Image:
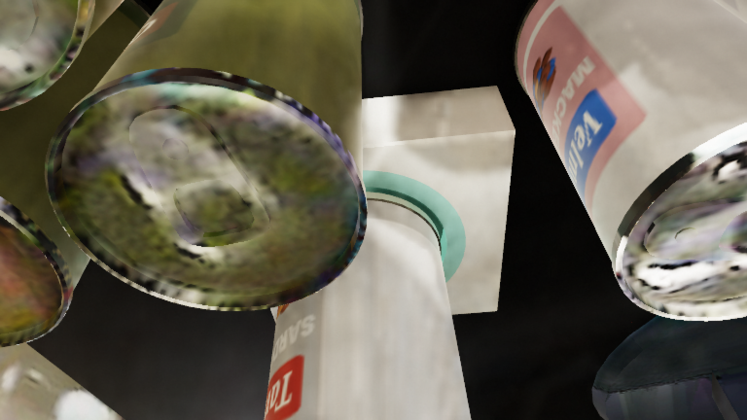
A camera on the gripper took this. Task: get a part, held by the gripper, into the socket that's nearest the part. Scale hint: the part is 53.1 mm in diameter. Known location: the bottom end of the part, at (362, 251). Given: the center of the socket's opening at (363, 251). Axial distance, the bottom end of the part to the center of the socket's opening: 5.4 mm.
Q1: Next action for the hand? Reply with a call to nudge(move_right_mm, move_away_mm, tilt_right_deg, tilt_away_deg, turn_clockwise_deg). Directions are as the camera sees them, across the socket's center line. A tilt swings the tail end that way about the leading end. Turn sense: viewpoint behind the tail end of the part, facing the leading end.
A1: nudge(0.5, 5.5, -1, 0, 0)
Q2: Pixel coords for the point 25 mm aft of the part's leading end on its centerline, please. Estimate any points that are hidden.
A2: (364, 311)
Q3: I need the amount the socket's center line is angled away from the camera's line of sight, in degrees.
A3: 46 degrees
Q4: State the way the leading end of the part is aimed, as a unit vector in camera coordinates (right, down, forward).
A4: [-0.04, -0.67, 0.74]
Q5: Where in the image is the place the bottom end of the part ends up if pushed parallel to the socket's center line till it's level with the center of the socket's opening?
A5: (362, 240)
